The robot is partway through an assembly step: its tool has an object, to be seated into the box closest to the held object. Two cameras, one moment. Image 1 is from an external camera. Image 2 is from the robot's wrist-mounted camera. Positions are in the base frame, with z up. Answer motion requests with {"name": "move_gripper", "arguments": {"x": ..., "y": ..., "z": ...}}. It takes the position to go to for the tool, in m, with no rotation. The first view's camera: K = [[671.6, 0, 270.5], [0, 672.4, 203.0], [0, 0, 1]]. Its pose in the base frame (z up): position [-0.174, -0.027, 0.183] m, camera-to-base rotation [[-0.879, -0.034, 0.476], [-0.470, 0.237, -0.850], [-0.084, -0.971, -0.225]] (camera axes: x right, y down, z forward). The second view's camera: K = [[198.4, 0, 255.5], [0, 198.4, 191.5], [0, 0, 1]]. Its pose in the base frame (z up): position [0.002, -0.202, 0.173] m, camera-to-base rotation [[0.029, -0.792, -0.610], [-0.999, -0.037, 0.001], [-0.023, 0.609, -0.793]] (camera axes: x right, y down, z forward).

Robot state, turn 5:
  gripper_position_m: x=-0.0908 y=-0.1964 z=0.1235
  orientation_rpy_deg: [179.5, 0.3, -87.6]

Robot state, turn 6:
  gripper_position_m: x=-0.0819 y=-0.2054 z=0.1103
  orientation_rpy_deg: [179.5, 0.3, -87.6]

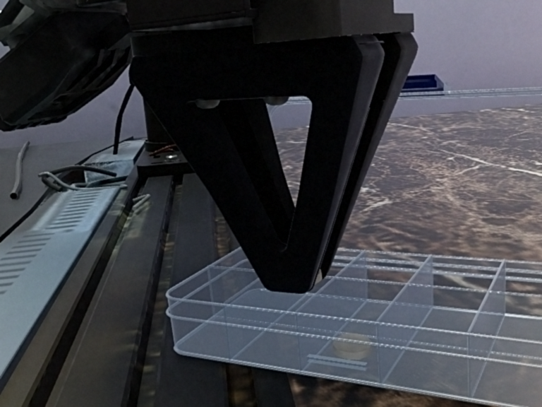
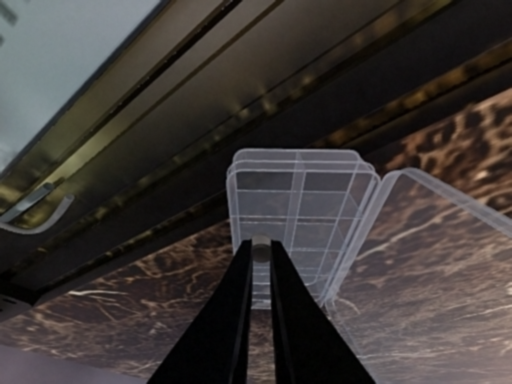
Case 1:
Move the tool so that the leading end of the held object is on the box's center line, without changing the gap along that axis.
{"name": "move_gripper", "arguments": {"x": -0.0735, "y": -0.2057, "z": 0.1103}}

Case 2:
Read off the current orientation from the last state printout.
[179.5, 0.3, -87.6]
